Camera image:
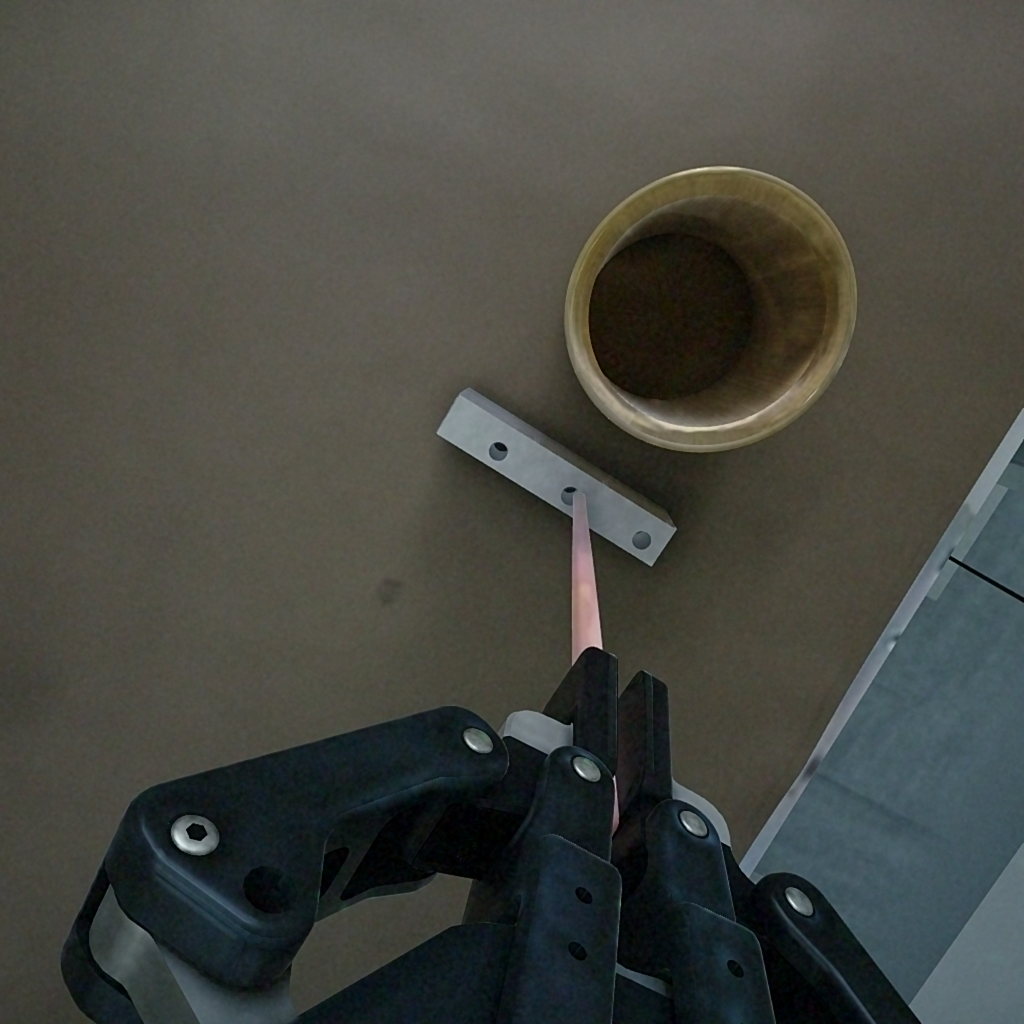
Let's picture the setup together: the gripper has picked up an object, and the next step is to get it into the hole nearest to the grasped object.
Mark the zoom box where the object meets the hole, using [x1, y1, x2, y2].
[510, 460, 610, 560]
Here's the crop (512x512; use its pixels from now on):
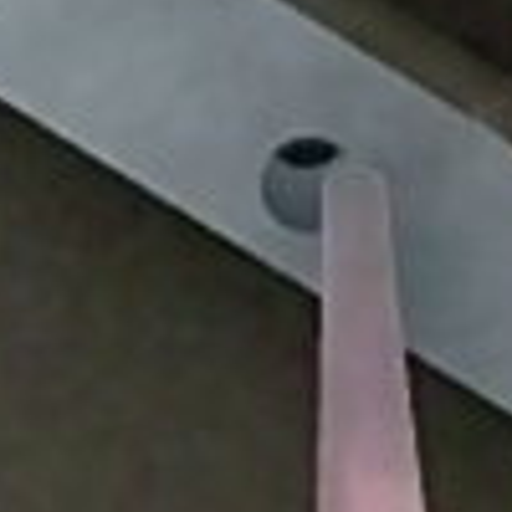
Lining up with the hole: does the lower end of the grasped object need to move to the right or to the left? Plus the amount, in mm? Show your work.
Leading end at (353,186), hole at (308,185)
Gap along the axis ≈ 1.2 mm
Pushed straight in, it lands at (353,184)
Its miss has a component of 44.2 px to the right
Scale that way ≈ 13.07 px/mm
Offset = 44.2 / 13.07 = 3.4 mm
Answer: Left, 3.4 mm
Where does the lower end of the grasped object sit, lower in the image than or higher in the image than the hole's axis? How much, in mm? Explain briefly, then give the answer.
Leading end at (353,186), hole at (308,185)
Gap along the axis ≈ 1.2 mm
Pushed straight in, it lands at (353,184)
Its miss has a component of 1.6 px toward the top of the picture
Scale that way ≈ 12.85 px/mm
Offset = 1.6 / 12.85 = 0.1 mm
Answer: Higher, 0.1 mm
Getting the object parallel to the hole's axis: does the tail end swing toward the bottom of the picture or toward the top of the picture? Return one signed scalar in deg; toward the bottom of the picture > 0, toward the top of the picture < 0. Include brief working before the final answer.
Leading end at (353,186)
50 mm back along its center line: (363,370)
If it were straight, that would be at (366,316)
The difference has a component of 54.9 px toward the bottom of the picture
At about 14.72 px/mm, that's 54.9 / 14.72 = 3.7 mm
Its tail end leans asin(3.7 / 50) = 4° that way, so its leading end points toward the top of the picture
Answer: -4
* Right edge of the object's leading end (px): (383,187)
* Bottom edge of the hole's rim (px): (308,233)
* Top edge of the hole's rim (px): (309,136)
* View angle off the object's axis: 14°
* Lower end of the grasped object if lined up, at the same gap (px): (309,188)
